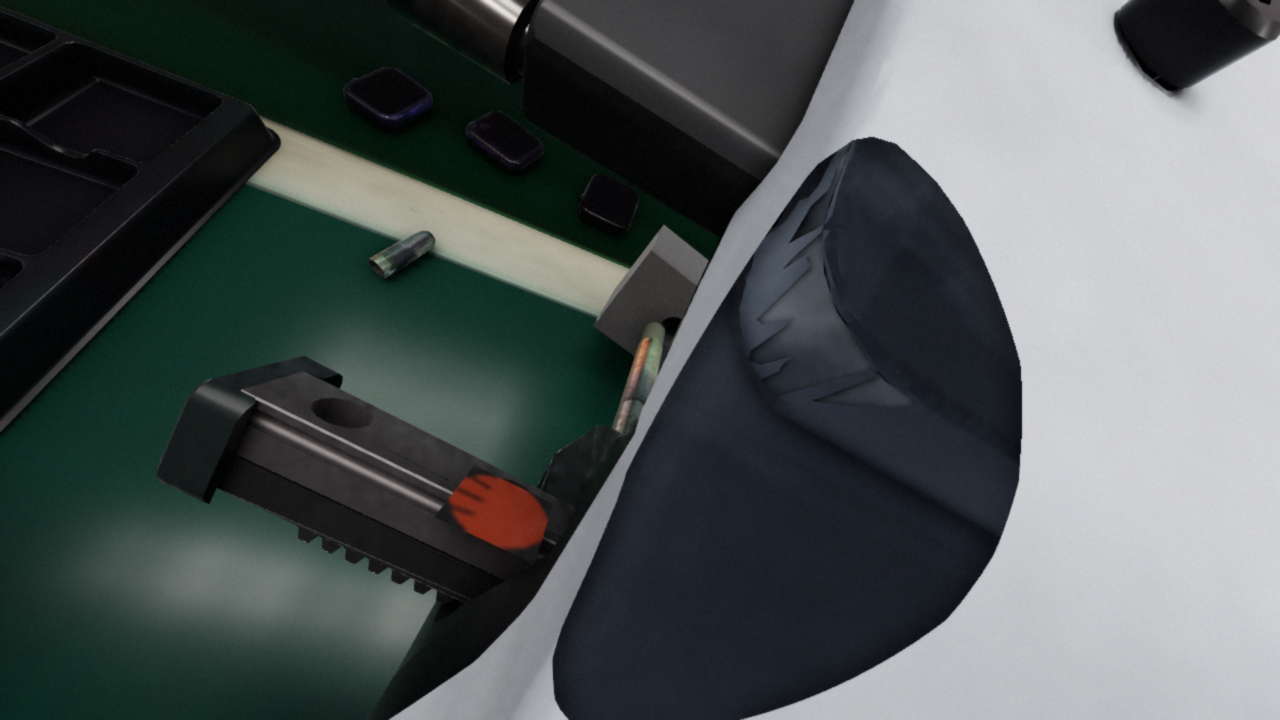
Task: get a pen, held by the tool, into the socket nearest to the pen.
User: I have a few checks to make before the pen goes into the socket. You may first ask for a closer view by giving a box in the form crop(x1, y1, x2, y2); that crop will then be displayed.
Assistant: crop(580, 280, 700, 400)
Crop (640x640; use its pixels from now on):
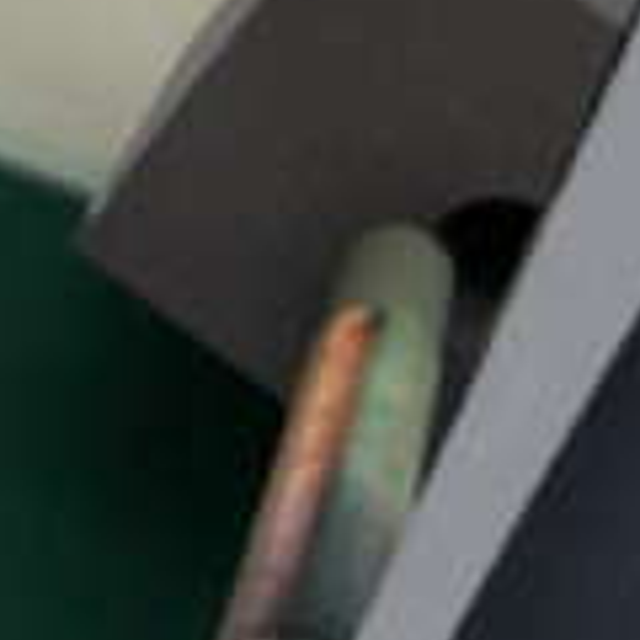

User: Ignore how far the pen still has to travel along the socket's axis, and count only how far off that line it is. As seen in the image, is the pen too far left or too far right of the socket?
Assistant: Too far left

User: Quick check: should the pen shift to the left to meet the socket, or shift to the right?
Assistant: It should shift to the right.

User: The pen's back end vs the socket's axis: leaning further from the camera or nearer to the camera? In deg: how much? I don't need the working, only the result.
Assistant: Further, 2°

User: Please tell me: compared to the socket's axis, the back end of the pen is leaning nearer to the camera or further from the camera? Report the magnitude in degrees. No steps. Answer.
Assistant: Further, 2°

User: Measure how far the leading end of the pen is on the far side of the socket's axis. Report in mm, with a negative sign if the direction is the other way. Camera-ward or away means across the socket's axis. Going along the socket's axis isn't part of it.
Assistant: 0
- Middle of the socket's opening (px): (501, 280)
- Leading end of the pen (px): (400, 269)
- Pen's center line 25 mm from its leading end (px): (363, 407)
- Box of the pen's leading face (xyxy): [345, 218, 455, 319]
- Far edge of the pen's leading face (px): (389, 318)
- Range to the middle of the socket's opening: 21.3 cm
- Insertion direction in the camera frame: [0.14, -0.46, 0.88]
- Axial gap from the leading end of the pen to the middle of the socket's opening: 4 mm
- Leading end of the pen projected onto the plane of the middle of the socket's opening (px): (404, 253)
